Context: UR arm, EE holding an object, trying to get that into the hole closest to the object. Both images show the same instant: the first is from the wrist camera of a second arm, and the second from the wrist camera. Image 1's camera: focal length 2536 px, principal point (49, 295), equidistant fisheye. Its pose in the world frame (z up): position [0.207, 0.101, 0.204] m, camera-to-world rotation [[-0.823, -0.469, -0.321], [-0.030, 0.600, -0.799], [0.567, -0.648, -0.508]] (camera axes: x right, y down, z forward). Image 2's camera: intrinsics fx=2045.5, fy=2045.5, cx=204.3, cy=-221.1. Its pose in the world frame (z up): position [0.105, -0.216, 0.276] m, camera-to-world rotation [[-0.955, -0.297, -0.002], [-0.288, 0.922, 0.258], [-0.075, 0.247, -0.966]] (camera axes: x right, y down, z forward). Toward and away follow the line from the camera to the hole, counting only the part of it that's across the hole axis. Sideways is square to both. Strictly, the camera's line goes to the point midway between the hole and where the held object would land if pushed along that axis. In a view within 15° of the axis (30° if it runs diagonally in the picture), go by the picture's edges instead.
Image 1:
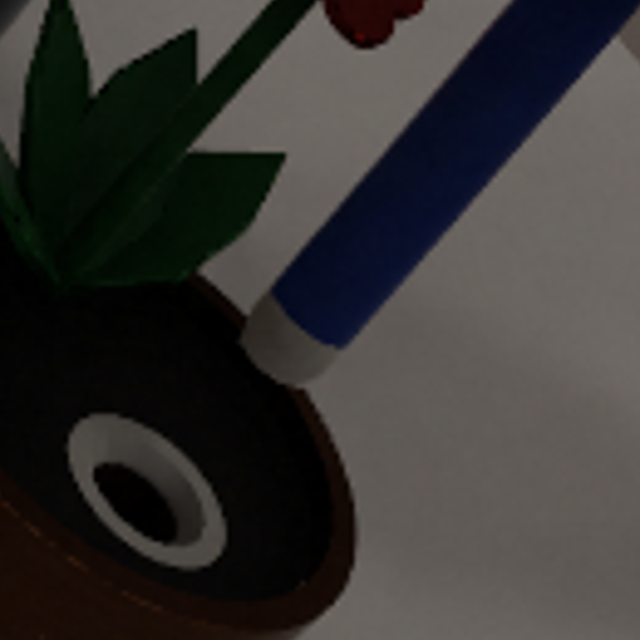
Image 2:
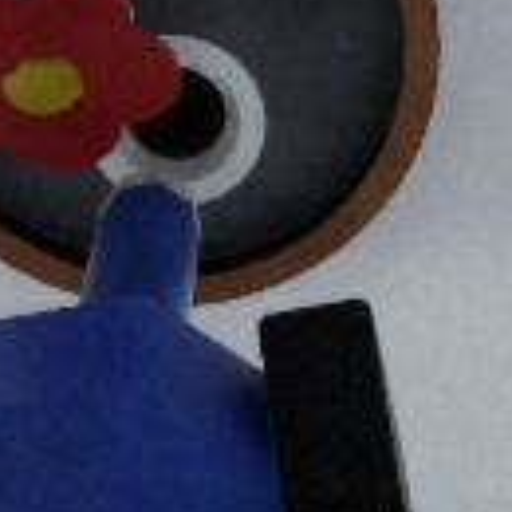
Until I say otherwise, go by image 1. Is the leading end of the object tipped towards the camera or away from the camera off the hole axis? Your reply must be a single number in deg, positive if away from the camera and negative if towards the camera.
-6
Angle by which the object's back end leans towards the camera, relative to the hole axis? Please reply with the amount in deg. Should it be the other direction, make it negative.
-6
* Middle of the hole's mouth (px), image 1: (147, 490)
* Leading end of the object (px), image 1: (270, 359)
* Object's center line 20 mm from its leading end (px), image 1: (384, 226)
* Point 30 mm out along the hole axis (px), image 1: (311, 319)
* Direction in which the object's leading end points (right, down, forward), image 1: [-0.57, 0.71, 0.41]
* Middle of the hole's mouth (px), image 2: (173, 121)
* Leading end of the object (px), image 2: (152, 207)
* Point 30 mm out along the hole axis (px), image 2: (147, 237)
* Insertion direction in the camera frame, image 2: [0.07, -0.25, 0.97]
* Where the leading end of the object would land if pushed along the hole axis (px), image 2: (171, 120)
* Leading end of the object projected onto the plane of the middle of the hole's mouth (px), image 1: (146, 489)
